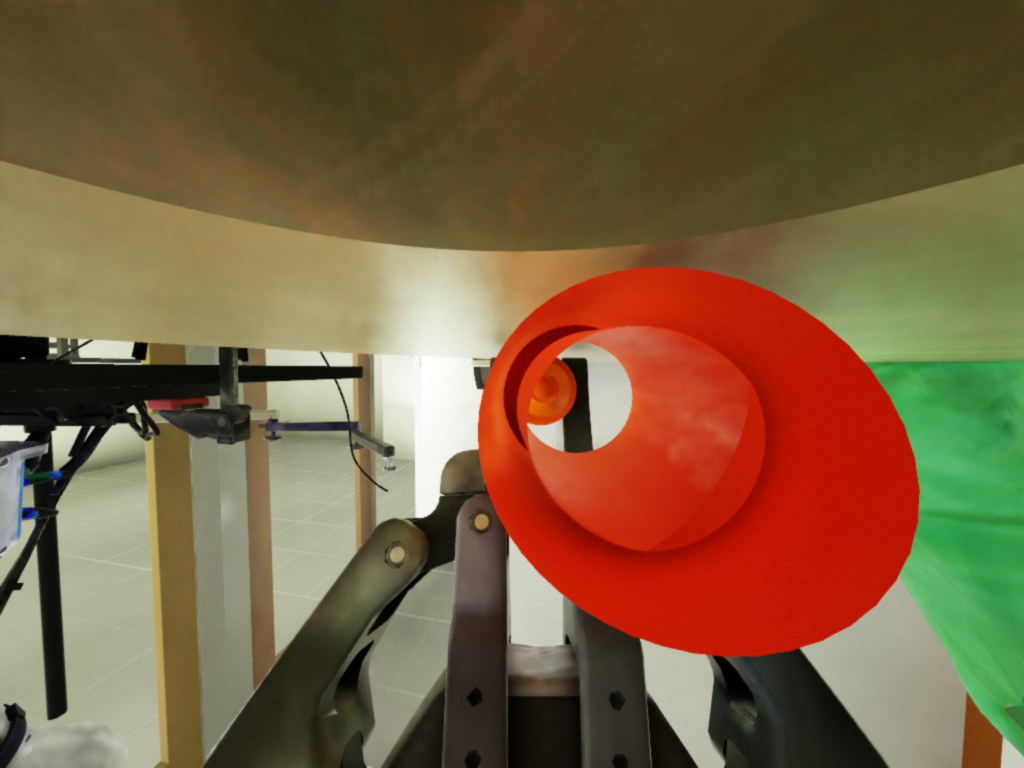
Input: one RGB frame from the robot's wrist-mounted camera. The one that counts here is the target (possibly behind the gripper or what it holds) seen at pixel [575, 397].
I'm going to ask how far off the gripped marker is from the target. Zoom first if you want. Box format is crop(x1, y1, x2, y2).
crop(420, 260, 700, 540)
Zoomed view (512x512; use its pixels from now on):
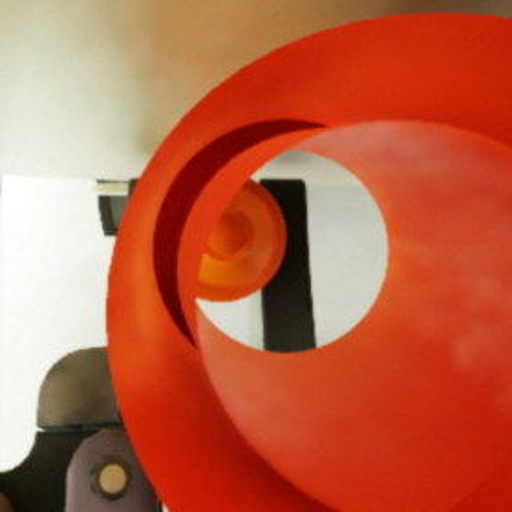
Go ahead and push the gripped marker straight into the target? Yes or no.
No. Tilt the gripped marker's rear end 4° up in the image, pivoting on its leading end. Shift the gripped marker 2.1 mm right. Then push it straight in.
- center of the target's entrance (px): (284, 251)
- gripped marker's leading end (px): (229, 233)
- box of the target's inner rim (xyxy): [184, 151, 385, 351]
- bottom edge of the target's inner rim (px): (283, 352)
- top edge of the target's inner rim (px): (285, 149)
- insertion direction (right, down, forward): [-0.05, 0.04, -1.00]
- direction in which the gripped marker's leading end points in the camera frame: [-0.03, -0.03, -1.00]
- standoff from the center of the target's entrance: 25.0 mm
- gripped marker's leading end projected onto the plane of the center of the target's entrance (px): (249, 254)
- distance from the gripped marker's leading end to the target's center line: 2.1 mm
